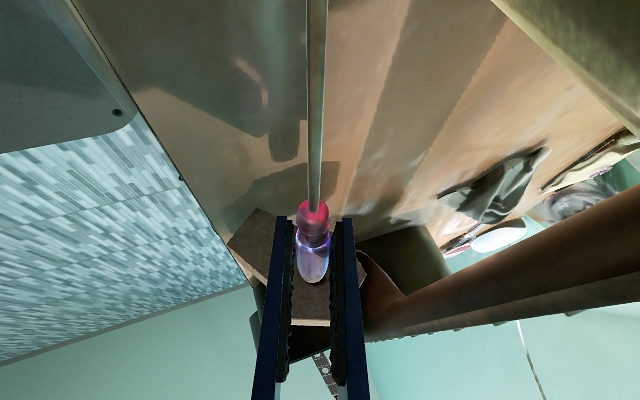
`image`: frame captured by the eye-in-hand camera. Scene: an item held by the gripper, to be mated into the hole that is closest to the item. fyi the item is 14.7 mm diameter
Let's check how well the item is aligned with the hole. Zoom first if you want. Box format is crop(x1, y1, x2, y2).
crop(260, 210, 380, 330)
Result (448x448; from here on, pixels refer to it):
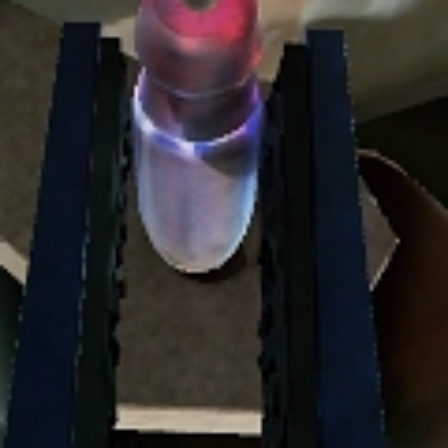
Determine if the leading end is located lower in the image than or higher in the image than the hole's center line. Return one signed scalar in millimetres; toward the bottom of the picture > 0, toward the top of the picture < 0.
4.4
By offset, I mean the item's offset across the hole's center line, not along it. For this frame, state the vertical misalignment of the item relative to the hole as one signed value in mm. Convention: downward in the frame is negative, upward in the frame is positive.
-4.4 mm
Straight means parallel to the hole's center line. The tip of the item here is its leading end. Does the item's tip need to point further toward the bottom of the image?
No
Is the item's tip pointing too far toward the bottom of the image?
Yes
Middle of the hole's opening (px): [208, 231]
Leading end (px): [195, 230]
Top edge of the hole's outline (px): [208, 182]
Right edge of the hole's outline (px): [259, 232]
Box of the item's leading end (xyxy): [150, 188, 241, 275]
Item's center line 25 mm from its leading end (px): [197, 149]
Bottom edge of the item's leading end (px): [195, 275]
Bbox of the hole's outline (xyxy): [158, 182, 258, 282]
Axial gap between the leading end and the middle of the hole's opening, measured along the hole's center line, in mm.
Can't tell exactly when looking along the axis: roughly 10 to 28 mm. A look from the side would help.
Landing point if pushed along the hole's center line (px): [192, 260]
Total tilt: 8°
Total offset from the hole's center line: 5.0 mm
